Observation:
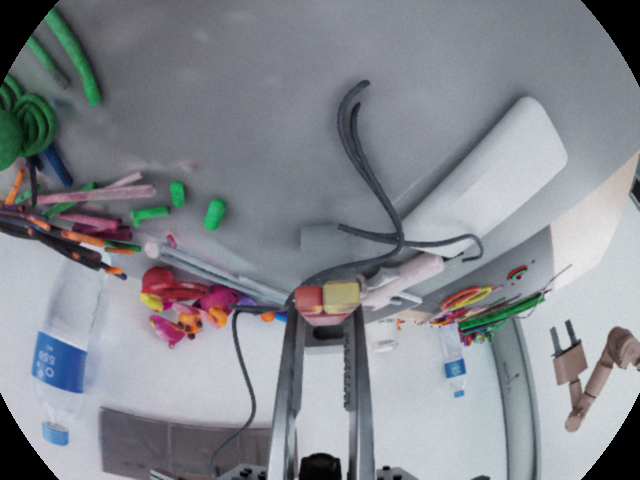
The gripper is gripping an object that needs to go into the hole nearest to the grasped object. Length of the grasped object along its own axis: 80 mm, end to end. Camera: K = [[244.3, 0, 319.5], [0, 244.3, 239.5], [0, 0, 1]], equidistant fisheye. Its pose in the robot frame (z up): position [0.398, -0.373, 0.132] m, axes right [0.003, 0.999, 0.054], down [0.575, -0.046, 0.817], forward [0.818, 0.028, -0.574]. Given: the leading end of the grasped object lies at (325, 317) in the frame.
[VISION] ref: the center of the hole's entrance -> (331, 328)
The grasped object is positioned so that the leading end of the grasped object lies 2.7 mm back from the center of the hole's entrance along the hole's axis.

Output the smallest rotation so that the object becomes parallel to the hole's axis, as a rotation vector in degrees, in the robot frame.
[0, -12, -1]

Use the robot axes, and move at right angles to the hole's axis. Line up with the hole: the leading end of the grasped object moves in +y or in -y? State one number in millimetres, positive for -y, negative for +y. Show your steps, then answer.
Move right ≈ 4.3 mm, along [0.00, 0.99, 0.16]
Move away from the camera ≈ -6.5 mm, along [0.00, 0.16, -0.99]
y: 4.3 × 0.99 + -6.5 × 0.16 = 3.2 mm
=> -3.2

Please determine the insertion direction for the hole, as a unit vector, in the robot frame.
[1.00, 0.00, 0.00]

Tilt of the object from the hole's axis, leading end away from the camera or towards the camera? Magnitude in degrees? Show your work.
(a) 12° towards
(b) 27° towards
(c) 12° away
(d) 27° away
If it were straight, the object would be seen about 17° from end-on
It's seen about 5° from end-on
Its rear end leans 17 - 5 = 12° towards the camera, so its leading end points away from the camera
=> c

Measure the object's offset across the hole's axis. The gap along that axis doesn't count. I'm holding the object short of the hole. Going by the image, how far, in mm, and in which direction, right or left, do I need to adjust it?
4.3 mm, right

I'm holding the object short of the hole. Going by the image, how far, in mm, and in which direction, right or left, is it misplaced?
4.3 mm, left

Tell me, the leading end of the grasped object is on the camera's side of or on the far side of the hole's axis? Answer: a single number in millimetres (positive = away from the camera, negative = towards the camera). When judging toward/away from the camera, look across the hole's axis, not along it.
6.5

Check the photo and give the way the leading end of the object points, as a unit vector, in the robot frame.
[0.98, 0.02, -0.21]
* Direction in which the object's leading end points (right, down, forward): [0.02, 0.39, 0.92]
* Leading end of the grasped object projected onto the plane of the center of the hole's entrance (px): (325, 318)
